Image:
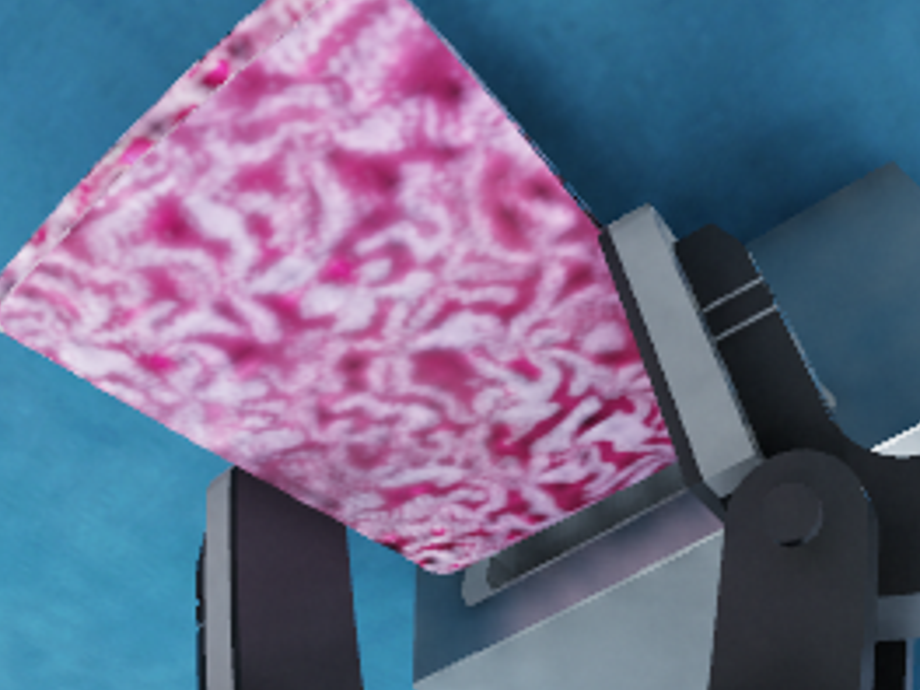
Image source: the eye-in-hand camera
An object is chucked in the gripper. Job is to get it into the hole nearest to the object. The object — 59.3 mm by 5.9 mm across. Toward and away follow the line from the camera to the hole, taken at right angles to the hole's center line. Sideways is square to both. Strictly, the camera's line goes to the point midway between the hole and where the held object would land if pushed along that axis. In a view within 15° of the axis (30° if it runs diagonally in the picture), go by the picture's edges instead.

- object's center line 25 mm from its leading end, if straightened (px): [487, 396]
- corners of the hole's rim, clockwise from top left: [485, 556], [788, 389], [803, 423], [486, 594]
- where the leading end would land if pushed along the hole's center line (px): [610, 518]
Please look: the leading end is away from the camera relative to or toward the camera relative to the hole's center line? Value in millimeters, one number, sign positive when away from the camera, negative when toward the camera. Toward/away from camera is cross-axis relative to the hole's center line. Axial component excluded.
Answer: -0.2
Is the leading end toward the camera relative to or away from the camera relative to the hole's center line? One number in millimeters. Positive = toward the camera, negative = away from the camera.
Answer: 0.2
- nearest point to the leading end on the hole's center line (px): [607, 468]
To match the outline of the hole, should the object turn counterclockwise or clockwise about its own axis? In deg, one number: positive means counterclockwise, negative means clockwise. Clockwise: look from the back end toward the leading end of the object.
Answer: 1
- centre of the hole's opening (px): [632, 495]
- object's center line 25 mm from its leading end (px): [496, 423]
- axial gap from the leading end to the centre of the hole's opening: 7.9 mm
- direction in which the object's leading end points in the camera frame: [0.51, 0.37, 0.78]
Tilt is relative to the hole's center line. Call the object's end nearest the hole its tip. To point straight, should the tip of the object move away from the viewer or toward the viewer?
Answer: toward
